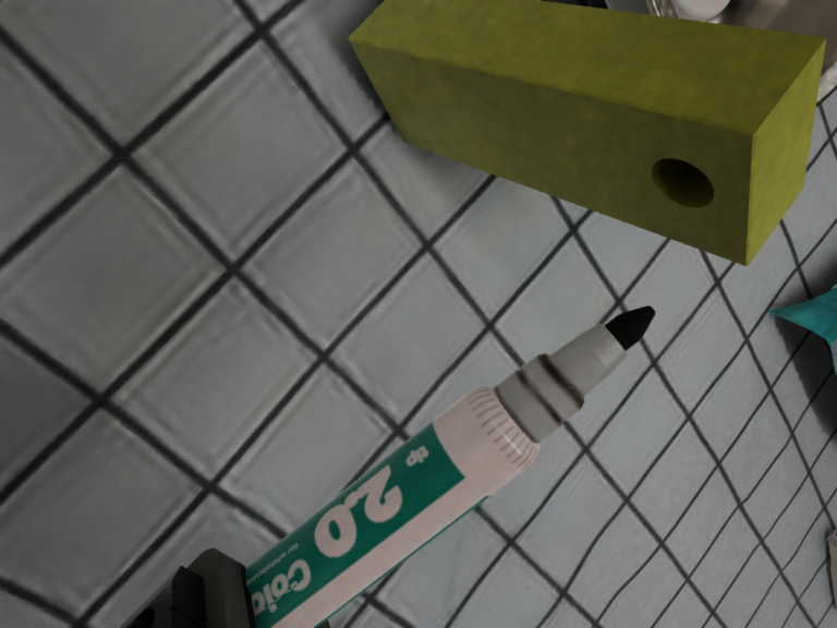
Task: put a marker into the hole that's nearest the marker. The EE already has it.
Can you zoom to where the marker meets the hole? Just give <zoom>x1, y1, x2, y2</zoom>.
<zoom>447, 80, 837, 470</zoom>
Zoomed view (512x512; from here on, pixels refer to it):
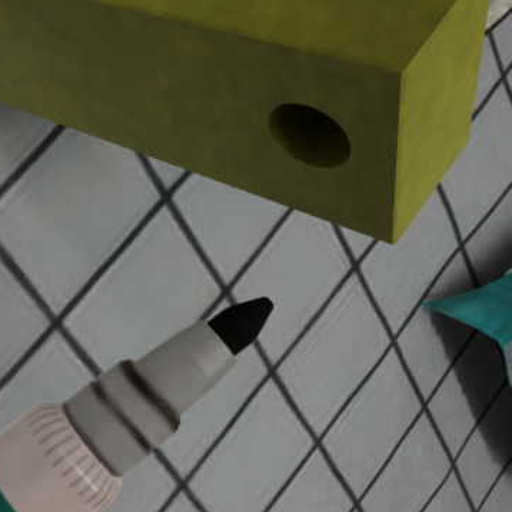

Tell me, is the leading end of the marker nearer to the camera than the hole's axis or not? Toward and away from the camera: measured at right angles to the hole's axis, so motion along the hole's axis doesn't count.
yes

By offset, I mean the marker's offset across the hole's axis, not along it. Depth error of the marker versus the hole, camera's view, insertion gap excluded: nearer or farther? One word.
nearer

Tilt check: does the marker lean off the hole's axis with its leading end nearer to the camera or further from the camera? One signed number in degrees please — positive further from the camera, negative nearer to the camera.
-17

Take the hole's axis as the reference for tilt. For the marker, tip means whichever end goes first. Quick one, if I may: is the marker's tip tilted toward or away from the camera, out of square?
Toward

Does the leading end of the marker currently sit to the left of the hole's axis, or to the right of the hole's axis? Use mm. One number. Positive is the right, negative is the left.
9

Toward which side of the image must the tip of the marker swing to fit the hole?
Left

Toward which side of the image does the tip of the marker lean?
Right
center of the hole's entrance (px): (308, 136)
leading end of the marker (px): (270, 300)
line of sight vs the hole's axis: 56°
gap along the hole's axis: 27 mm
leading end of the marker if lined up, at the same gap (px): (199, 277)
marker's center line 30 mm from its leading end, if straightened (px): (129, 491)
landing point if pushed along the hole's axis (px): (383, 147)
